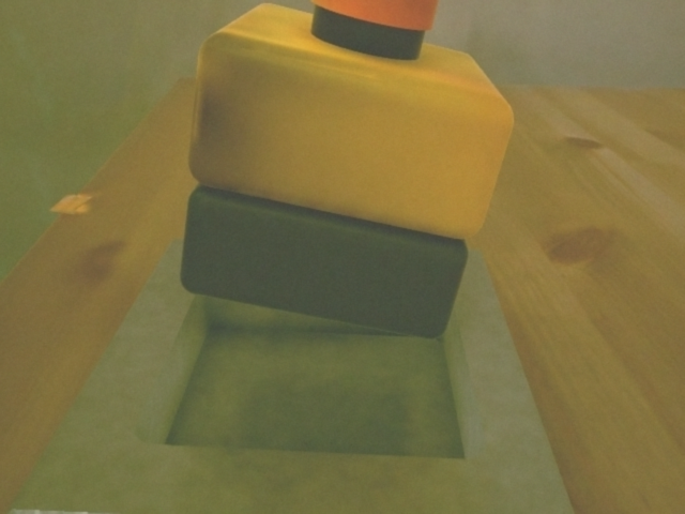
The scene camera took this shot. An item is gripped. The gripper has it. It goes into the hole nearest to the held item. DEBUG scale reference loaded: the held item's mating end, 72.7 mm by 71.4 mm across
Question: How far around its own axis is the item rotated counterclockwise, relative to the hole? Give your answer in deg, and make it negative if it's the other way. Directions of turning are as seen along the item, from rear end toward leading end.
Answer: -1
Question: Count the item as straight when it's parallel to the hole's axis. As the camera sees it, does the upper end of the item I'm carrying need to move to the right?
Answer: No
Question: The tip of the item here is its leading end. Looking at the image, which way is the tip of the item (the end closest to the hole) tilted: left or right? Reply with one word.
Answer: left
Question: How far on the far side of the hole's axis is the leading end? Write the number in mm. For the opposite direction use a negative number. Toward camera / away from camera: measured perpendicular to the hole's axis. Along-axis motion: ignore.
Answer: 35.4
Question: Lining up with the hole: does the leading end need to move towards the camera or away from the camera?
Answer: Towards
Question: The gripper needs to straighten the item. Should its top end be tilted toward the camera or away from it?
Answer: toward
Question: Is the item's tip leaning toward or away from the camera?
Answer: It's leaning toward the camera.
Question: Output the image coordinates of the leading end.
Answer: [321, 263]
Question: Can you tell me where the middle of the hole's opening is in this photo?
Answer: [319, 347]
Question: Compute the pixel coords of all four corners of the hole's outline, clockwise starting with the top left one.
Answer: [205, 273], [448, 282], [490, 459], [127, 444]
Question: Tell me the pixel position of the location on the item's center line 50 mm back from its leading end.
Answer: [353, 102]
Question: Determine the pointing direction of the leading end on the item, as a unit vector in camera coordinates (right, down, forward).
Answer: [-0.19, 0.89, 0.41]
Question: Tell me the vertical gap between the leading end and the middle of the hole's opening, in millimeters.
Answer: 7.1 mm
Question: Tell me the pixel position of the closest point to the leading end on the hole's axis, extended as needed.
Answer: [319, 324]
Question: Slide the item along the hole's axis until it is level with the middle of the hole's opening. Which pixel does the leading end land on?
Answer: [320, 283]
